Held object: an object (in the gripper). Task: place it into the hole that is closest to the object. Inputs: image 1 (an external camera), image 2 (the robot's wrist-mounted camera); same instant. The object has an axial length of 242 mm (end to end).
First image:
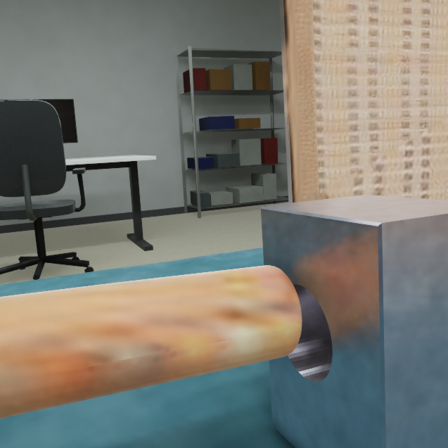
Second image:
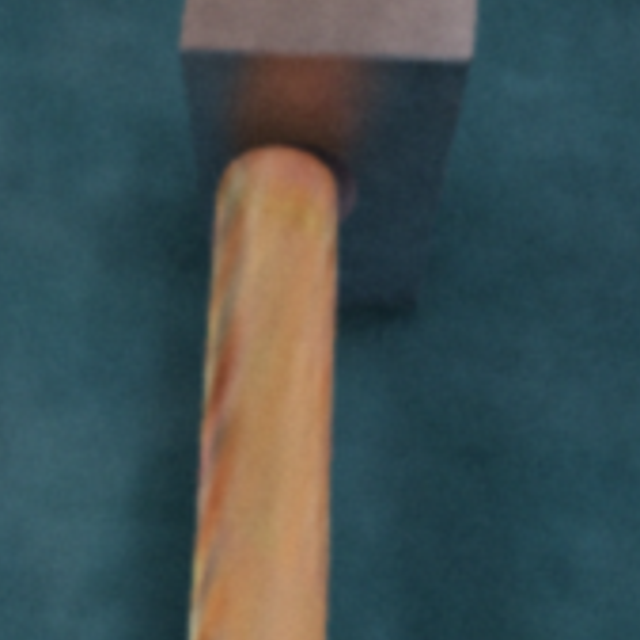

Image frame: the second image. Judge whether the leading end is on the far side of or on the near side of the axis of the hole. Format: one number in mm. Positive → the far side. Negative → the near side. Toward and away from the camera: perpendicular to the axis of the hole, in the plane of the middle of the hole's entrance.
-6.6
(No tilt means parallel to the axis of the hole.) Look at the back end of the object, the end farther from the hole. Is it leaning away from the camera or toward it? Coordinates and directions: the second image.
Toward it
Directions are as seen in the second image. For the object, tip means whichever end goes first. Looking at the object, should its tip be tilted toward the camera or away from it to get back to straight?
toward
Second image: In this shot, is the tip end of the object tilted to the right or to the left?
It's tilted to the left.
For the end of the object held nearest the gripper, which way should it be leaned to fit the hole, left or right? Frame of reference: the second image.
left
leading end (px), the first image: [277, 310]
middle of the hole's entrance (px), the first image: [302, 333]
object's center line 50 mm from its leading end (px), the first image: [100, 339]
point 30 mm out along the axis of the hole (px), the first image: [205, 356]
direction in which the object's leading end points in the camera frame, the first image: [0.89, -0.06, 0.46]
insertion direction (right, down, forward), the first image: [0.91, -0.12, 0.39]
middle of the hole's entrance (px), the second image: [295, 192]
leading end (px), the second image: [277, 193]
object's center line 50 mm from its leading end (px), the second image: [268, 400]
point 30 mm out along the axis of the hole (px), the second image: [282, 314]
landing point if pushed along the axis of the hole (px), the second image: [279, 168]
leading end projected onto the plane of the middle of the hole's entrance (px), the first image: [295, 306]
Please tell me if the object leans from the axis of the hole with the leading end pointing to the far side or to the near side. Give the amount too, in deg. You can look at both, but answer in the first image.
far side, 5 deg
